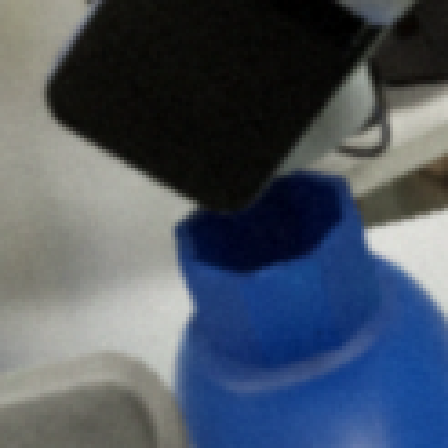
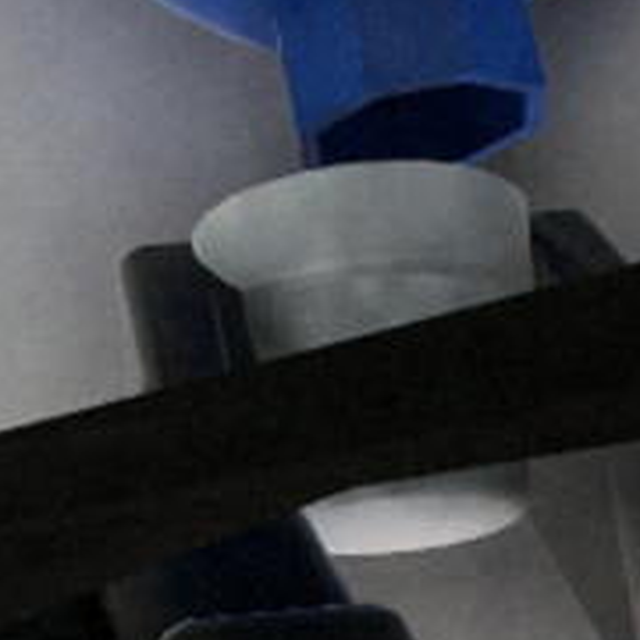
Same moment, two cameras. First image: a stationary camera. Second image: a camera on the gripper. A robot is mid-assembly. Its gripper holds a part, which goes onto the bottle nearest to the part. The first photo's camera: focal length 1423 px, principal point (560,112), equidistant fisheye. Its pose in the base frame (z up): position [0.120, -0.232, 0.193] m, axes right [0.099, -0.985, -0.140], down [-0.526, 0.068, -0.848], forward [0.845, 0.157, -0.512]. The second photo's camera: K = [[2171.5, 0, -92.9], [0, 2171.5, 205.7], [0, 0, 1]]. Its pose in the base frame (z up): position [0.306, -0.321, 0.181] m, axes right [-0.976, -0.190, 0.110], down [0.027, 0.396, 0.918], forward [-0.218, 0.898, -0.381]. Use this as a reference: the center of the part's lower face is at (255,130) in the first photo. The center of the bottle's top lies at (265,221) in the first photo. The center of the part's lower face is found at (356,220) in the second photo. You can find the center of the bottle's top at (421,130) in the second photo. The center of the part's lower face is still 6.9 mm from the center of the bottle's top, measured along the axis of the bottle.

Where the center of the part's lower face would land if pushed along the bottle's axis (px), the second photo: (339,138)
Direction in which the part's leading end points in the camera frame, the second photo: [-0.06, -0.93, 0.37]
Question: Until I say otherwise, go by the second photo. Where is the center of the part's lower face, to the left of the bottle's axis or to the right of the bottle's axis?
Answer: Left
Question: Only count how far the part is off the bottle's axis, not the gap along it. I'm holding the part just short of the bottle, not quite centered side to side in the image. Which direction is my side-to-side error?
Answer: Leftward.
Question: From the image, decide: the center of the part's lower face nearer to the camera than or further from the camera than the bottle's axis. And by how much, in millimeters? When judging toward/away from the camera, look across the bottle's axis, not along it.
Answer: Nearer, 1.9 mm
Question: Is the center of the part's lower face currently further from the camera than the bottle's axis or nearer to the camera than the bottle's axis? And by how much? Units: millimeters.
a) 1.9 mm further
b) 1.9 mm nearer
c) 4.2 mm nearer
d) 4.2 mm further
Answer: b
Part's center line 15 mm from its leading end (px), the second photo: (383,411)
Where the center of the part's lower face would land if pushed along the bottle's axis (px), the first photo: (272,186)
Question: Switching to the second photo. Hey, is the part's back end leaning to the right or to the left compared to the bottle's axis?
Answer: Left
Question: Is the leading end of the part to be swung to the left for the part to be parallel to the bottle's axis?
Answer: Yes
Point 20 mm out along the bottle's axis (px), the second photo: (475,376)
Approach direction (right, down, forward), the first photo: [0.14, 0.85, 0.51]
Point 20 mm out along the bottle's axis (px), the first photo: (214,48)
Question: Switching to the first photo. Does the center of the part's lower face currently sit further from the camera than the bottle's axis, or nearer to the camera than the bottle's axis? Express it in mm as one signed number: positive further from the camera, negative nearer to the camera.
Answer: +6.2
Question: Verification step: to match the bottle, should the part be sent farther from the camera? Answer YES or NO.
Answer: NO
